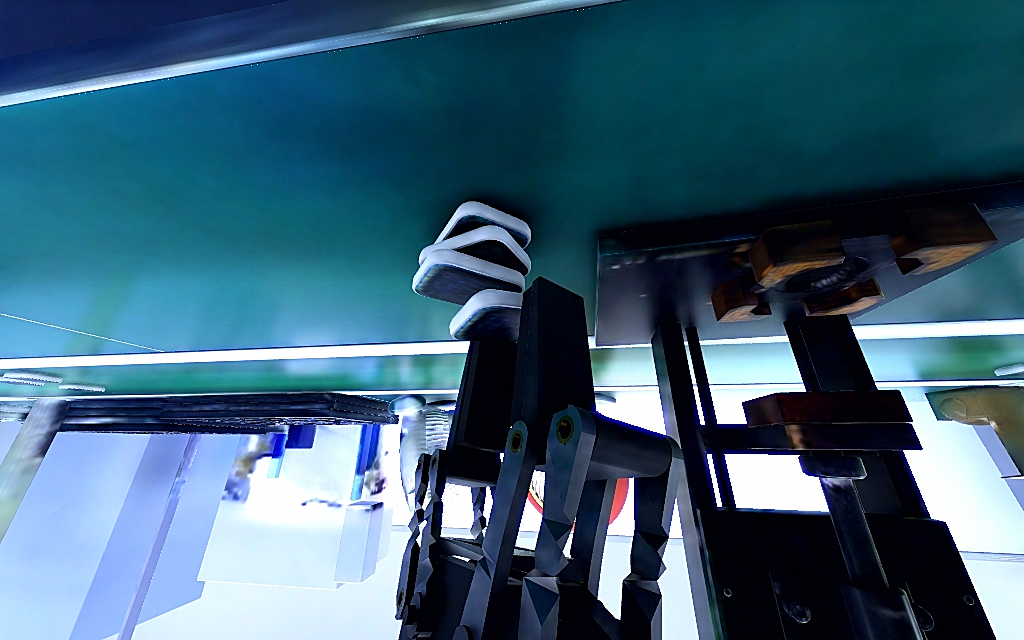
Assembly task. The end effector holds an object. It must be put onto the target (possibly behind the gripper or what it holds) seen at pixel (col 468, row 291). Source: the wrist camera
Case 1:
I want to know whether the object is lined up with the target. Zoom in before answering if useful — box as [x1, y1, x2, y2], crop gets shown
[370, 110, 740, 480]
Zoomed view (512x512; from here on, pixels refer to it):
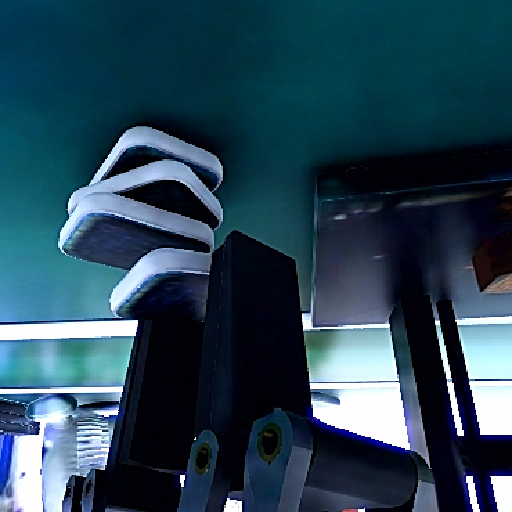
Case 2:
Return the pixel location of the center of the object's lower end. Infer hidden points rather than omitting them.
(188, 272)
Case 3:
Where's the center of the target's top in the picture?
(136, 250)
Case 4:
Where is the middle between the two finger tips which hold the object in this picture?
(208, 291)
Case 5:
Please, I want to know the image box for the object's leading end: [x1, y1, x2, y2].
[114, 241, 263, 295]
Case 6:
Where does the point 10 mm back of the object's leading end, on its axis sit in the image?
(193, 299)
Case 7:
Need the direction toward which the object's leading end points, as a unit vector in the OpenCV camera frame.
[-0.17, -0.90, 0.39]
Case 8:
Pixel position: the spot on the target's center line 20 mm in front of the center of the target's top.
(132, 305)
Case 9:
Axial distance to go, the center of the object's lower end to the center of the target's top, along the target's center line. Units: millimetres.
8 mm
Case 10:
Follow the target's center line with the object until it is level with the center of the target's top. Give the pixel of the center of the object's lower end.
(189, 250)
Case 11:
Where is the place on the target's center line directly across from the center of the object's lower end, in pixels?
(134, 273)
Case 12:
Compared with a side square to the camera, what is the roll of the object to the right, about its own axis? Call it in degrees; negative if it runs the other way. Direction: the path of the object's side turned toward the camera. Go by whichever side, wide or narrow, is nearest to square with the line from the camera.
+35
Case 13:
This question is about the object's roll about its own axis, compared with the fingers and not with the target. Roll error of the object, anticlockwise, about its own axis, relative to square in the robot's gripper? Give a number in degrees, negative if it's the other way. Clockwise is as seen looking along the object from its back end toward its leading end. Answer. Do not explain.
0
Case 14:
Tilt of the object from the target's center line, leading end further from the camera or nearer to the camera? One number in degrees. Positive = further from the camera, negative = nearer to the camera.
+3
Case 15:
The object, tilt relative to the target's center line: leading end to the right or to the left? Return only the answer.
Left
